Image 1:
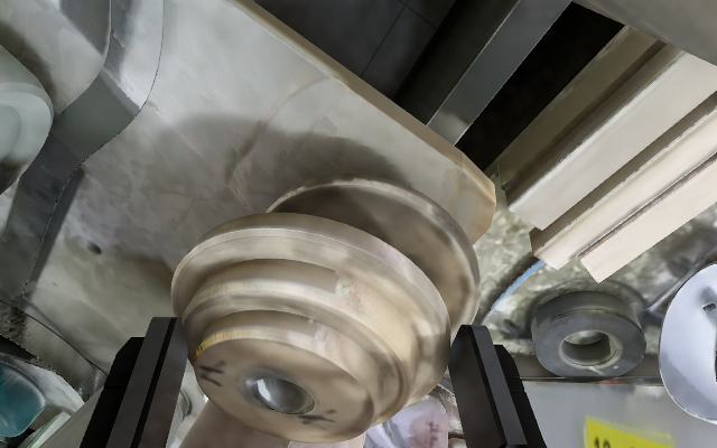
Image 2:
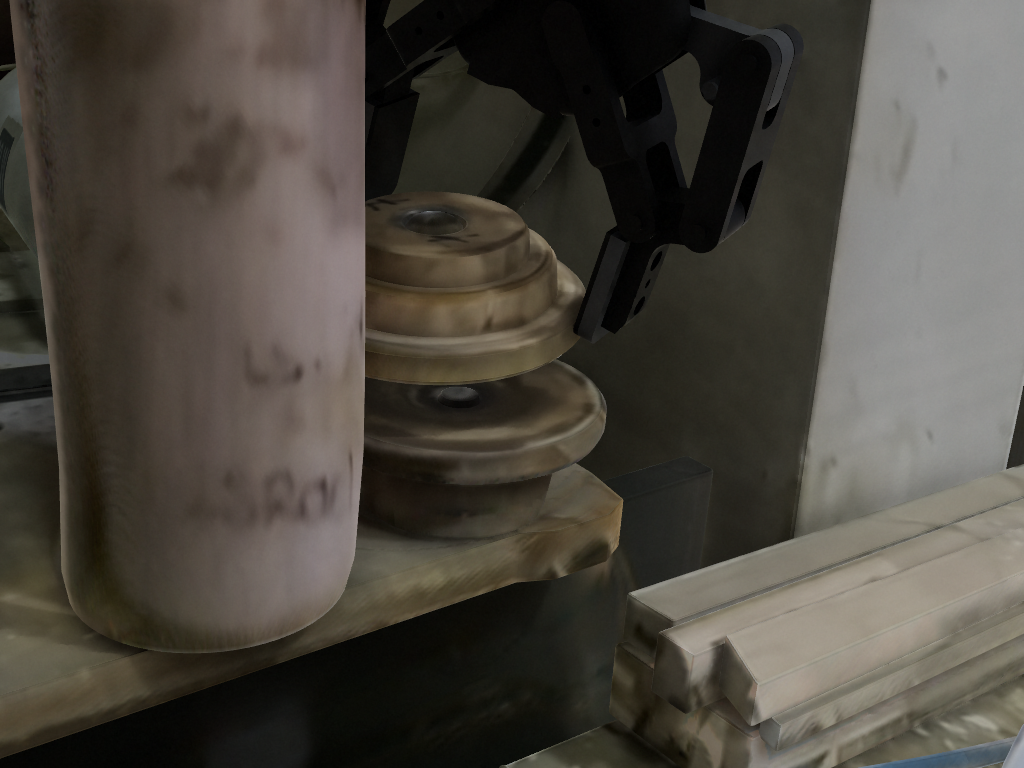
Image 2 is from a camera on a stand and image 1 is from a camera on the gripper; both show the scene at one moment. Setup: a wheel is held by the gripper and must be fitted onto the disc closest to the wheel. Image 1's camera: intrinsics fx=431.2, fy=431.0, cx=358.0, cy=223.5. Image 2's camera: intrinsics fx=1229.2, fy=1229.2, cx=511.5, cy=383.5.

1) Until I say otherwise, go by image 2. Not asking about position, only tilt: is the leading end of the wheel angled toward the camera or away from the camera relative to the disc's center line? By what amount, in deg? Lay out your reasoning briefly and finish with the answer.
Leading end at (434, 316)
30 mm back along its center line: (436, 228)
If it were straight, that would be at (438, 225)
The difference has a component of 2.7 px toward the camera
At about 0.83 px/mm, that's 2.7 / 0.83 = 3.3 mm
Its tail end leans asin(3.3 / 30) = 6° that way, so its leading end points away from the camera
=> Away, 6 deg
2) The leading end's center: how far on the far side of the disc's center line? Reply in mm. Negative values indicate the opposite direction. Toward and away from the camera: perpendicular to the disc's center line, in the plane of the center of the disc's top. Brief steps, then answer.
Image 2: leading end at (434, 316), disc at (459, 390)
Image 1: leading end at (313, 317), disc at (357, 288)
Let g be the gap along the axis, d the offset away from image 2's camera, and s the offset to the right in image 2
s ≈ -9.2 mm
In image 2 it looks 23.3 mm out along the axis: 0.93 g + 0.38 d = 23.3
In image 1 it looks 15.1 mm out along the axis: 0.67 g - 0.59 d - 0.46 s = 15.1
Solving: g = 22.3 mm, d = 6.9 mm
=> +6.9
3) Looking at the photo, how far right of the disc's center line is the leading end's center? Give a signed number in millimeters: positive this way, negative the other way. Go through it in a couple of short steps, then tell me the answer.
Leading end at (434, 316), disc at (459, 390)
Gap along the axis ≈ 22.3 mm
Pushed straight on, it lands at (431, 381)
Its miss has a component of 28.4 px left
Scale that way ≈ 3.09 px/mm
Offset = 28.4 / 3.09 = 9.2 mm
=> -9.2
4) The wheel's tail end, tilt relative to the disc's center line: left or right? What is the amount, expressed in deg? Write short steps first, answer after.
Leading end at (434, 316)
30 mm back along its center line: (436, 228)
If it were straight, that would be at (438, 225)
The difference has a component of 2.2 px left
At about 3.24 px/mm, that's 2.2 / 3.24 = 0.7 mm
Its tail end leans asin(0.7 / 30) = 1° that way, so its leading end points right
=> Left, 1 deg
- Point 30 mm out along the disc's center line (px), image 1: (338, 344)
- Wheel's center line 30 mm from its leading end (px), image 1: (287, 394)
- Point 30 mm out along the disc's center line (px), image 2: (464, 301)
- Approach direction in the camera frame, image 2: [-0.06, 0.93, 0.37]
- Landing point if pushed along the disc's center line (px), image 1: (330, 279)
